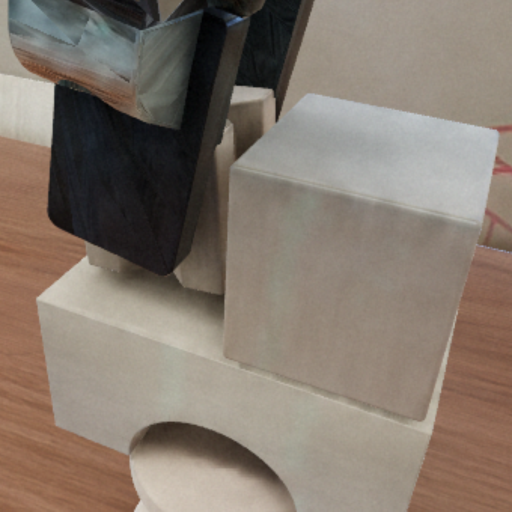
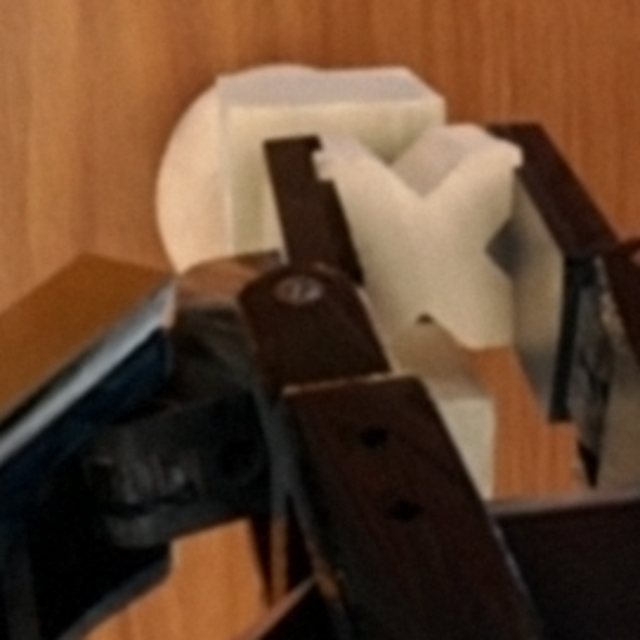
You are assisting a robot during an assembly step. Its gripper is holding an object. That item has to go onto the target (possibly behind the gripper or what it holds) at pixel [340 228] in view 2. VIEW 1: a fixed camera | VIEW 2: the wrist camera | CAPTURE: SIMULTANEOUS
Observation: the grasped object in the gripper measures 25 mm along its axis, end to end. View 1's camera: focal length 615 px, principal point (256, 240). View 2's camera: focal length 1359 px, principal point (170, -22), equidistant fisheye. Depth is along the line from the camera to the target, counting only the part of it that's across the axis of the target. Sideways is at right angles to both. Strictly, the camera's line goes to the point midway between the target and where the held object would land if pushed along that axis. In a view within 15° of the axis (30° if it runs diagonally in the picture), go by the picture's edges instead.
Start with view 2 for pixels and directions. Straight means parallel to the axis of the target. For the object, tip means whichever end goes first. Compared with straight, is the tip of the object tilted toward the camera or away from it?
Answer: The tip is tilted 4° away from the camera.

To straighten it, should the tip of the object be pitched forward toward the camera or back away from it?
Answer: The tip should be pitched forward toward the camera.

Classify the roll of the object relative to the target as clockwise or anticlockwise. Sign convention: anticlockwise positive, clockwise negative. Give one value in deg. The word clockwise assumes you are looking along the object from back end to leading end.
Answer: 0

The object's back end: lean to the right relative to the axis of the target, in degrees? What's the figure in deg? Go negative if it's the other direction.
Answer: 3

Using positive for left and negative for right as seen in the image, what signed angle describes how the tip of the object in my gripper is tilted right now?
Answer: 3°
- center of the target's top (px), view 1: (178, 277)
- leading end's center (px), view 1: (187, 243)
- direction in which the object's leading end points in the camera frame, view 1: [0.01, 0.86, 0.51]
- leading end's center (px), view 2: (389, 218)
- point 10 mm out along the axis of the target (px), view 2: (349, 250)
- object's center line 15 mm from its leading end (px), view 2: (409, 240)
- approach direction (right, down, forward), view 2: [0.01, -0.09, 1.00]
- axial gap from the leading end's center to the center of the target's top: 2.4 mm
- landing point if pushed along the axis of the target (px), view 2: (386, 214)
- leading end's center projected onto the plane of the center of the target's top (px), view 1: (187, 254)

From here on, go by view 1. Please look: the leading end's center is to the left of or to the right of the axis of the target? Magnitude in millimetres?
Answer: right, 1.4 mm
